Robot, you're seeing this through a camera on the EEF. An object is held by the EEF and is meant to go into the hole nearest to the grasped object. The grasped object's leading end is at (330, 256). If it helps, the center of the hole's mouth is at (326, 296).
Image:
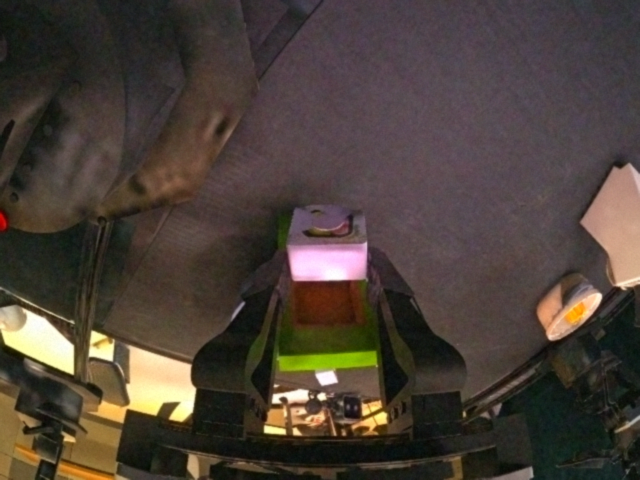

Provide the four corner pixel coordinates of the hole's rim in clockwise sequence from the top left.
(293, 274), (351, 272), (363, 321), (296, 324)

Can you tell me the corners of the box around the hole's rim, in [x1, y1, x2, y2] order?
[293, 272, 363, 324]

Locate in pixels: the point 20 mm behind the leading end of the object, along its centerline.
(327, 225)

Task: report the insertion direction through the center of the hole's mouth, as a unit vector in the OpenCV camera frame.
[-0.07, 0.78, 0.63]

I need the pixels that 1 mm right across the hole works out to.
1.6

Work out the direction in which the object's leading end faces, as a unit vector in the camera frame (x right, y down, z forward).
[0.07, 0.82, 0.57]

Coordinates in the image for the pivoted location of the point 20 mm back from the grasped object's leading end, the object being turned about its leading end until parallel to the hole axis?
(333, 226)

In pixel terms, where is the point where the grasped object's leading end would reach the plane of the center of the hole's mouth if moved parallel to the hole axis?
(325, 296)

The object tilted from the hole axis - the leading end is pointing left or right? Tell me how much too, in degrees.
right, 8.6 degrees

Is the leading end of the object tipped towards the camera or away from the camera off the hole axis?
towards

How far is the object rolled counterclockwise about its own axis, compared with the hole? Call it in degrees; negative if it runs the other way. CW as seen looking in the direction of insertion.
-9.2

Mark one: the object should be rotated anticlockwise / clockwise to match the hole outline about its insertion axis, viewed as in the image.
anticlockwise

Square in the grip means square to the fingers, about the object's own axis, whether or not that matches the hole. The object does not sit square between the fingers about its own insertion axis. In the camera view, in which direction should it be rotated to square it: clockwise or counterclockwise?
Counterclockwise

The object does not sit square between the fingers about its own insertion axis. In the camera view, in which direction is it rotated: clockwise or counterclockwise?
Clockwise

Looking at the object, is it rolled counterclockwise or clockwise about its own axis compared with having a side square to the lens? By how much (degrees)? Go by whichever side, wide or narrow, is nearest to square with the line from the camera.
clockwise, 4.5 degrees
